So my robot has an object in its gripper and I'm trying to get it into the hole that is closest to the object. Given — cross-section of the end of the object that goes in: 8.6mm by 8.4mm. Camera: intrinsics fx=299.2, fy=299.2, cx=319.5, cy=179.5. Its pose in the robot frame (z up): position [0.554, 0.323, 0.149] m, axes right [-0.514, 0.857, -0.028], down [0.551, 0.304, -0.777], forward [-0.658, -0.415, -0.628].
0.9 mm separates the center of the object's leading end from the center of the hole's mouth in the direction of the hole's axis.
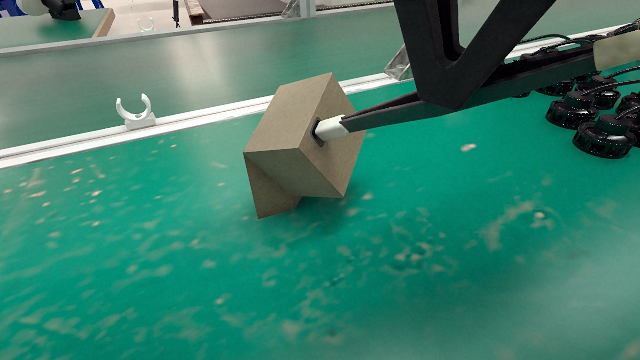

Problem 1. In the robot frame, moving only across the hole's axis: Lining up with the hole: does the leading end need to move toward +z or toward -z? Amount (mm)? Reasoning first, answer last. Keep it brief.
Move toward the bottom of the picture ≈ 0.2 mm, along [0.38, 0.33, -0.86]
Move away from the viewer ≈ -0.2 mm, along [-0.93, 0.14, -0.35]
z: 0.2 × -0.86 + -0.2 × -0.35 = -0.1 mm
=> 0.1 mm -z

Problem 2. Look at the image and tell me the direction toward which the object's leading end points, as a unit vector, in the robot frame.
[-0.14, -0.85, -0.50]

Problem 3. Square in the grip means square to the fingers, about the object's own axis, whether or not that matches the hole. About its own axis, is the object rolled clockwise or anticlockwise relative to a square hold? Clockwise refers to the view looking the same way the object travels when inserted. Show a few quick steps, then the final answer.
Across its leading end, its midline runs from x=315, y=126 to x=326, y=136
Square in the fingers, that would run from x=317, y=124 to x=324, y=138
So it's rolled about 25° anticlockwise
=> Anticlockwise

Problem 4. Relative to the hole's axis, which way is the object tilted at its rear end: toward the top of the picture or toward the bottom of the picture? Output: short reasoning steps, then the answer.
Leading end at x=321, y=131
50 mm back along its center line: x=401, y=109
If it were straight, that would be at x=413, y=120
The difference has a component of 11.8 px toward the top of the picture
At about 2.45 px/mm, that's 11.8 / 2.45 = 4.8 mm
Its rear end leans asin(4.8 / 50) = 6° that way, so its leading end points toward the bottom of the picture
=> Up

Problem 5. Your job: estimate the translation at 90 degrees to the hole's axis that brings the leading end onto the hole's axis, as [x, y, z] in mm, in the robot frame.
[0.3, 0.0, -0.1]

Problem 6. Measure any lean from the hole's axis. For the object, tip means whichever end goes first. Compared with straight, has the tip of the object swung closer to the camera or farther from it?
farther

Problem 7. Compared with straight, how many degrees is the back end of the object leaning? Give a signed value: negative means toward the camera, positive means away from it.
-11°

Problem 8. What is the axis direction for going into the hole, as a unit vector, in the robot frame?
[0.00, -0.93, -0.36]
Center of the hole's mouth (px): x=319, y=132
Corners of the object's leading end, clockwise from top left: x=318, y=120, x=329, y=130, x=323, y=142, x=312, y=133
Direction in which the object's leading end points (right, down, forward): [-0.64, 0.05, 0.76]
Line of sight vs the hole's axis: 53 deg
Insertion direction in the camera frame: [-0.79, 0.00, 0.61]
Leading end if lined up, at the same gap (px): x=320, y=132
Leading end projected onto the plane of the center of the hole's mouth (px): x=319, y=131
